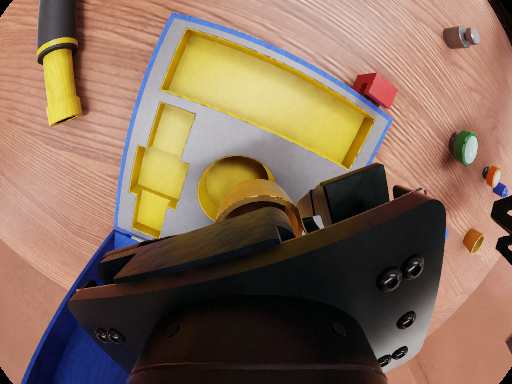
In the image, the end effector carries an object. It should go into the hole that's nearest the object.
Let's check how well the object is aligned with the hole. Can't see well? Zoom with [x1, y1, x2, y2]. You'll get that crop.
[170, 90, 350, 270]
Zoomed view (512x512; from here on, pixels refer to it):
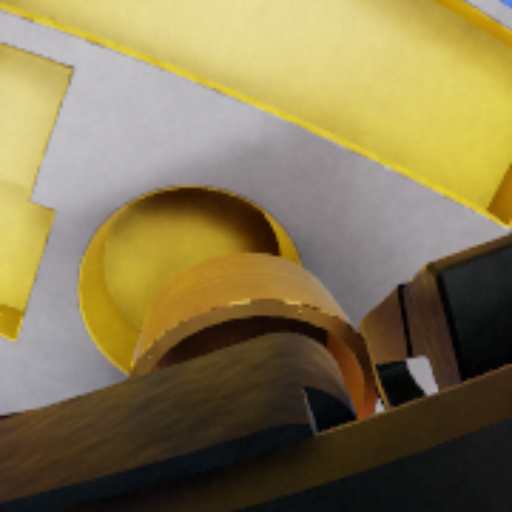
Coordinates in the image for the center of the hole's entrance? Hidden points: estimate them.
(191, 298)
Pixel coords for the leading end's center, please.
(240, 337)
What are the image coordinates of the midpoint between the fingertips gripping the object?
(249, 385)
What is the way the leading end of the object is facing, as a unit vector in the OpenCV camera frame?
[-0.11, -0.54, 0.83]
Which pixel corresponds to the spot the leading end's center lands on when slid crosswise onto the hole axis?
(191, 308)
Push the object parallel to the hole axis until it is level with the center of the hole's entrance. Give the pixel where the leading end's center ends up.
(239, 326)
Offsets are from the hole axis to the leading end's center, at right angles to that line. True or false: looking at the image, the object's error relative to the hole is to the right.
True
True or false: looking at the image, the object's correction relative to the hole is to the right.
False
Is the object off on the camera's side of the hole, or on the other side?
the other side
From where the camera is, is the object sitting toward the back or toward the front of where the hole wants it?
back
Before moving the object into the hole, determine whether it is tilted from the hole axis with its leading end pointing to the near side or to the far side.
near side
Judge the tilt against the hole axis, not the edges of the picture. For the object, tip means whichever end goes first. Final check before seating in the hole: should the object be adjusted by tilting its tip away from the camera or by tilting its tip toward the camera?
It should be adjusted by tilting its tip 8.9° away from the camera.
